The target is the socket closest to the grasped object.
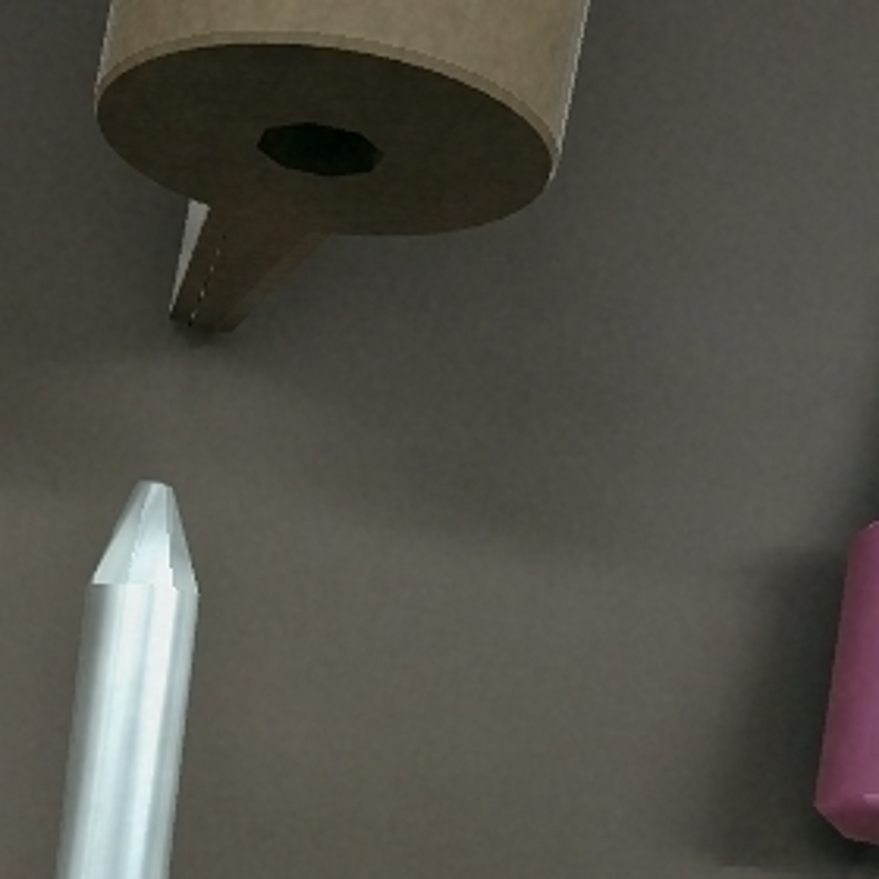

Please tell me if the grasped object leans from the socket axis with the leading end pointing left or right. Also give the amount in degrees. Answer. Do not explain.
4.4 degrees left
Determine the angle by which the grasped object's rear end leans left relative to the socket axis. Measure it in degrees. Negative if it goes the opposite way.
-4.4
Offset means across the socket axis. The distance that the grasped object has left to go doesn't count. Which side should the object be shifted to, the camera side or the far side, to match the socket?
The far side, 2.9 mm.
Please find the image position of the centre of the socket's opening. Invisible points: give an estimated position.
[319, 150]
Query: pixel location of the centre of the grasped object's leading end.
[153, 483]
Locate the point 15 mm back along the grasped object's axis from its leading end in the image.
[128, 714]
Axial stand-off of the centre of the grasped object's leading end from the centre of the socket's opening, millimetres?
23.8 mm
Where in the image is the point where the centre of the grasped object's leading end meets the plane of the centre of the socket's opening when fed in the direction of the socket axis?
[222, 116]
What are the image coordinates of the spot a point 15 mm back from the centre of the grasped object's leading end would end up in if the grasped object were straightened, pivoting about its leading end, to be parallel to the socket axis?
[111, 711]
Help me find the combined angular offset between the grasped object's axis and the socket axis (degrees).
4.4
